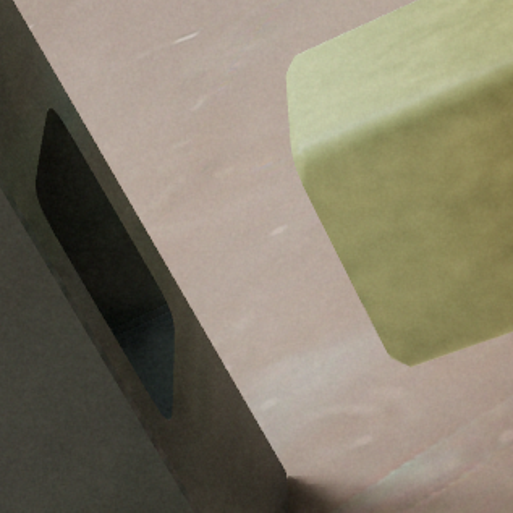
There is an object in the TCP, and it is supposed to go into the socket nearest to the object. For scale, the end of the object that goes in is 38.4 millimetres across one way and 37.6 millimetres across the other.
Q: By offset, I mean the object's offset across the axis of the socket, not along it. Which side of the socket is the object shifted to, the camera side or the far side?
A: The far side, 12 mm.

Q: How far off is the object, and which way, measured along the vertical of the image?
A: 8 mm toward the bottom

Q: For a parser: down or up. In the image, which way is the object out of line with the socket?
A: down

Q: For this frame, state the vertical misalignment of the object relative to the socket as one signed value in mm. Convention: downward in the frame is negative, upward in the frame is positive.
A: -8 mm

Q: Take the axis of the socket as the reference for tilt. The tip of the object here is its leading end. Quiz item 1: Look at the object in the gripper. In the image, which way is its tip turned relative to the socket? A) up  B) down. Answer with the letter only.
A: A
